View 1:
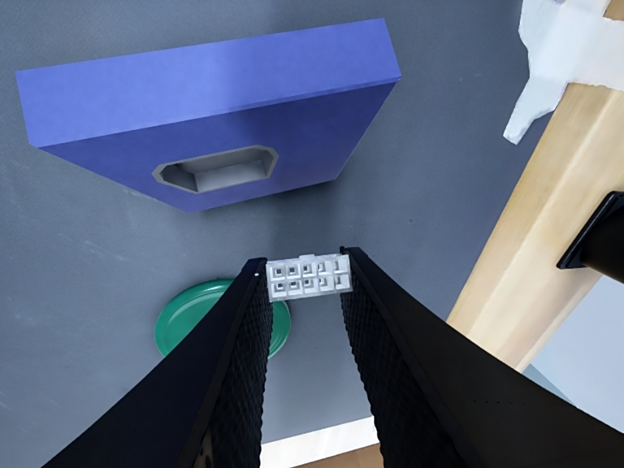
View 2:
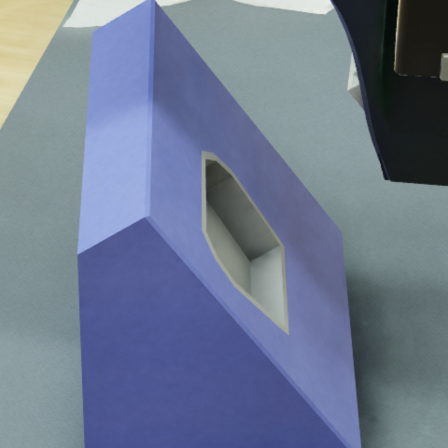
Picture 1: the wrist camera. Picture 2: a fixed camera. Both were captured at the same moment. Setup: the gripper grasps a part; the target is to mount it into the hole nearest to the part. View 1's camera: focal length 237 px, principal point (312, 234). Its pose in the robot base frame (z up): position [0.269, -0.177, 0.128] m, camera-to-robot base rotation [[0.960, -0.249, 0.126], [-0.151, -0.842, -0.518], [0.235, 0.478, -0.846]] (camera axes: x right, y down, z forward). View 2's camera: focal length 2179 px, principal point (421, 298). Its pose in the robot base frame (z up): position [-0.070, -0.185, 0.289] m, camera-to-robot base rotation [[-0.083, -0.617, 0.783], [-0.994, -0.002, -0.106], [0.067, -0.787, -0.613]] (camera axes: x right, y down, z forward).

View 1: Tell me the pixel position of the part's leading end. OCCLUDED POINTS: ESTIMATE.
(304, 256)

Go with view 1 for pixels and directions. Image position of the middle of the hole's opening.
(223, 172)

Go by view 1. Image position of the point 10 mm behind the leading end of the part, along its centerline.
(307, 288)

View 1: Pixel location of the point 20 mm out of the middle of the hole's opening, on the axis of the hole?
(238, 233)

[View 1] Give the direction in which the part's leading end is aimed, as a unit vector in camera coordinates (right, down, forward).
[-0.11, -0.99, 0.11]

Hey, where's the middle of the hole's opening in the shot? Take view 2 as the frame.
(244, 240)

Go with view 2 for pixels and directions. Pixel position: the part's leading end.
(382, 101)

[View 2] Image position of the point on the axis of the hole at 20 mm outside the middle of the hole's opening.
(335, 190)

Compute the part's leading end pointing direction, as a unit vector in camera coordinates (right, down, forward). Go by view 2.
[-0.84, 0.37, 0.40]

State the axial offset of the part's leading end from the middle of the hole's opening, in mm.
32.2

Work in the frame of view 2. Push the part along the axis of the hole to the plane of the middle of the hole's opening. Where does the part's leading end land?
(239, 180)

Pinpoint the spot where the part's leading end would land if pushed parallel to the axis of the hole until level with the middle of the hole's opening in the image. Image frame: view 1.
(278, 159)

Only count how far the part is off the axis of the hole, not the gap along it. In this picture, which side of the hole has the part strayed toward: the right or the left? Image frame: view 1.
It has strayed toward the right.

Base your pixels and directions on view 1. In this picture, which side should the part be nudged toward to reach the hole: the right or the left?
It should be nudged toward the left.

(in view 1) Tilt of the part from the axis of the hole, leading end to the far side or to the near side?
far side

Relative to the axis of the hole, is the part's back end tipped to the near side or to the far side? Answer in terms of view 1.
near side

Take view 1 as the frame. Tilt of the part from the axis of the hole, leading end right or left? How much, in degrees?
9 degrees right

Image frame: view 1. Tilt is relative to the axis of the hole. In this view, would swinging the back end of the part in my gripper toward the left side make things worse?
Yes

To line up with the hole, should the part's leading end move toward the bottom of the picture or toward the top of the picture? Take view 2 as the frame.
down

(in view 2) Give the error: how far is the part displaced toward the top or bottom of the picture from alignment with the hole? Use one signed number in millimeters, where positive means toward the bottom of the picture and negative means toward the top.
-10.4 mm
